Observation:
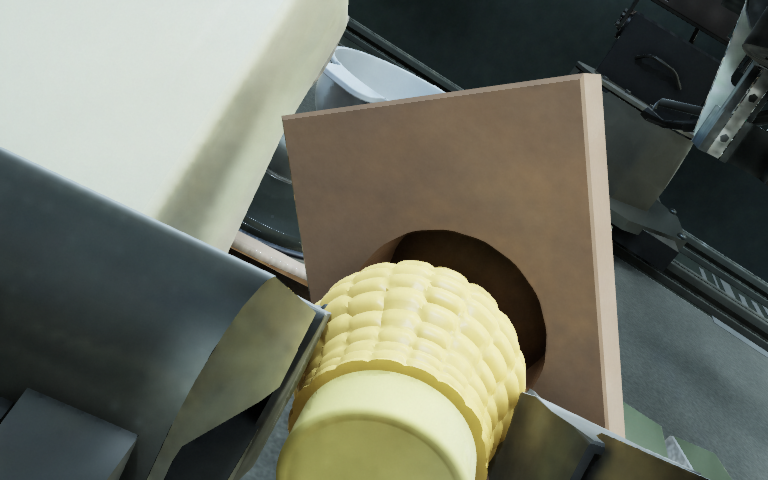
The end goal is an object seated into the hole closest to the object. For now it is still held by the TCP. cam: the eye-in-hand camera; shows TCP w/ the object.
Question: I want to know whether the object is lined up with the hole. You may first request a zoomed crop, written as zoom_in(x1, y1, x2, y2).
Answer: zoom_in(280, 120, 640, 480)
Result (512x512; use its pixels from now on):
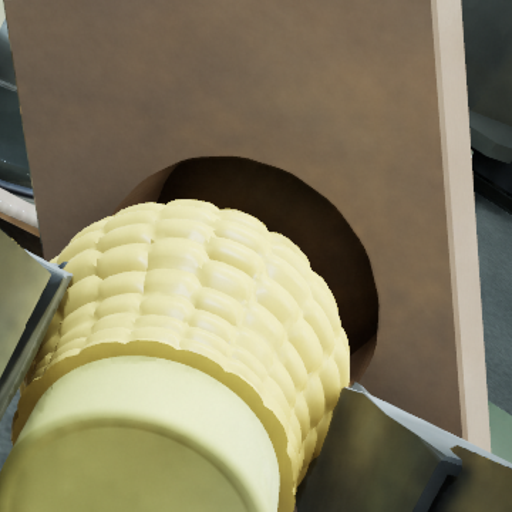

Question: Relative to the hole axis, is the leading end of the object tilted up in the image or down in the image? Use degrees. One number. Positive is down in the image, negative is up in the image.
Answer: -6

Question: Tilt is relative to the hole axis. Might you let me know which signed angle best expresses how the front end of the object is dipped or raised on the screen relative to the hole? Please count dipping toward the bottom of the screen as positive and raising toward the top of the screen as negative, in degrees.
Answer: -6°

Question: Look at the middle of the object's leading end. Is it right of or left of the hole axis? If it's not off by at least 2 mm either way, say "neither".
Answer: neither

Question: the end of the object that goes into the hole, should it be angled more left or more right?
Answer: right

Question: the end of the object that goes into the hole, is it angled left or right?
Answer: left
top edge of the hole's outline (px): [232, 155]
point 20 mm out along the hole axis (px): [179, 358]
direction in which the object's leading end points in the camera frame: [0.19, -0.33, 0.93]
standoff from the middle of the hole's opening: 13.7 mm
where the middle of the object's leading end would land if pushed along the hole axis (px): [221, 299]
